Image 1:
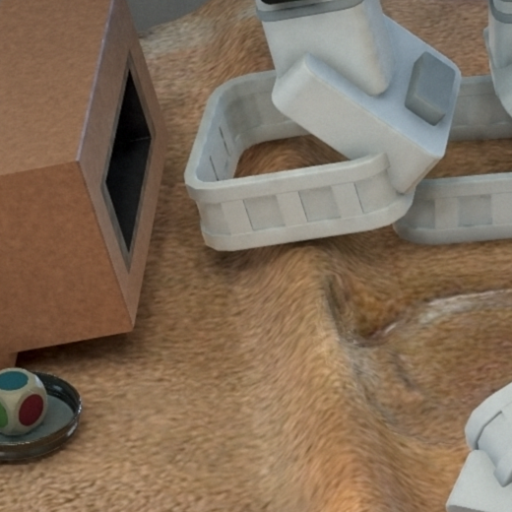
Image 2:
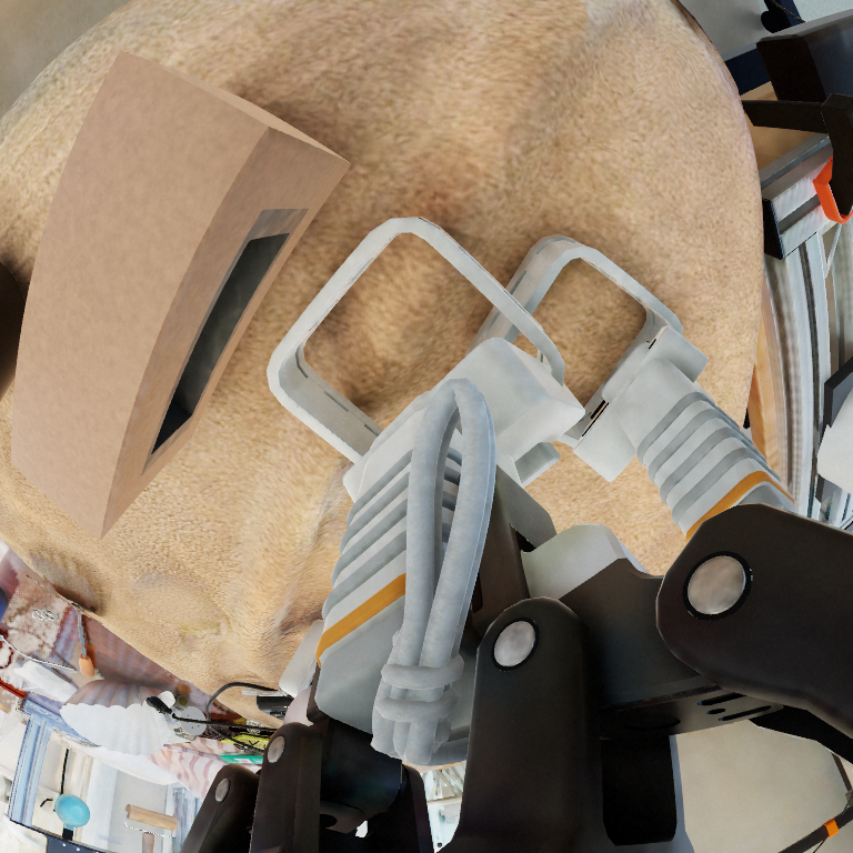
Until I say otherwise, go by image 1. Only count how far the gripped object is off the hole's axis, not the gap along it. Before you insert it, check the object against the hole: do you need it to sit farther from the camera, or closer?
Closer
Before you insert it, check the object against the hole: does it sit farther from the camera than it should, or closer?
Farther
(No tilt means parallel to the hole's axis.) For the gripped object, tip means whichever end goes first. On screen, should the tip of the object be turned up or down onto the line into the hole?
down
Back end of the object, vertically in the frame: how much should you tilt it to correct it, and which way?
2°, up
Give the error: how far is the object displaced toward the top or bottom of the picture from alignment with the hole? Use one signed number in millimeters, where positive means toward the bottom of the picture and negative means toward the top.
+7.5 mm
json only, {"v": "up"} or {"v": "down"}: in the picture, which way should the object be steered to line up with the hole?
{"v": "up"}
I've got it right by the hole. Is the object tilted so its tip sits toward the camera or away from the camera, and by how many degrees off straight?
Tip away from the camera, 5°
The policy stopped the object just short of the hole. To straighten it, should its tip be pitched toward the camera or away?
Its tip should be pitched toward the camera.
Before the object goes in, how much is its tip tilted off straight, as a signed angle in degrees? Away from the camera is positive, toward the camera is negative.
+5°
